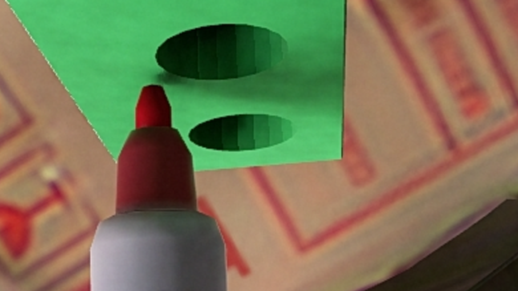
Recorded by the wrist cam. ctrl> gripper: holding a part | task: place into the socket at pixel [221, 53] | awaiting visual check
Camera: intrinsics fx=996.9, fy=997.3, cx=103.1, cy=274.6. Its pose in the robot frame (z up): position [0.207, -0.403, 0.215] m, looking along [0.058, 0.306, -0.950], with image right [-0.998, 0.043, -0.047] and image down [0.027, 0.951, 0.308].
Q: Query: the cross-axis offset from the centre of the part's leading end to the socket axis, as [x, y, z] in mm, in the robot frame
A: [-8.0, -3.0, 5.2]
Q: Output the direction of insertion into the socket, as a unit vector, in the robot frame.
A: [0.00, -0.87, -0.50]
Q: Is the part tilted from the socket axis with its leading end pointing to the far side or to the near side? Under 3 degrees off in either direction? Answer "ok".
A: near side
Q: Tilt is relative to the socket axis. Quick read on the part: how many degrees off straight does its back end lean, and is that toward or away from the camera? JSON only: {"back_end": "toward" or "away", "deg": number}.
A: {"back_end": "away", "deg": 5}
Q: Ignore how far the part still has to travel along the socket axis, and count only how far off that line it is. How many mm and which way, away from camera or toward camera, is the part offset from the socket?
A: 5.7 mm away from the camera.
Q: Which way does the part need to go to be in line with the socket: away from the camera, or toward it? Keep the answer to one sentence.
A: It needs to go toward the camera.
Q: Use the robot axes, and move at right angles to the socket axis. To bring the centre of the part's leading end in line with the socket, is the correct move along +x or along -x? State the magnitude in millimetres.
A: 8.0 mm -x
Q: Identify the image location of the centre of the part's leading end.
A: (152, 84)
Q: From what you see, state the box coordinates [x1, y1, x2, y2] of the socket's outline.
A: [155, 24, 288, 79]
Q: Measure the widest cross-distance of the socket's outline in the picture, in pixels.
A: 133
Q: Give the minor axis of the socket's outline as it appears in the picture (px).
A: 55
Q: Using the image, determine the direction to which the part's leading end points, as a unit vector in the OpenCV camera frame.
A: [-0.03, -0.99, 0.12]
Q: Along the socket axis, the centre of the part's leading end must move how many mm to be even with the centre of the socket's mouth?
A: 0.9 mm
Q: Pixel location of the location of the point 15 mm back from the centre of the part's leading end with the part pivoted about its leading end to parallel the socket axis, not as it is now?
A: (155, 203)
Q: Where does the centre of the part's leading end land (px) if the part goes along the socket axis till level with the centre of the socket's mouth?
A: (152, 77)
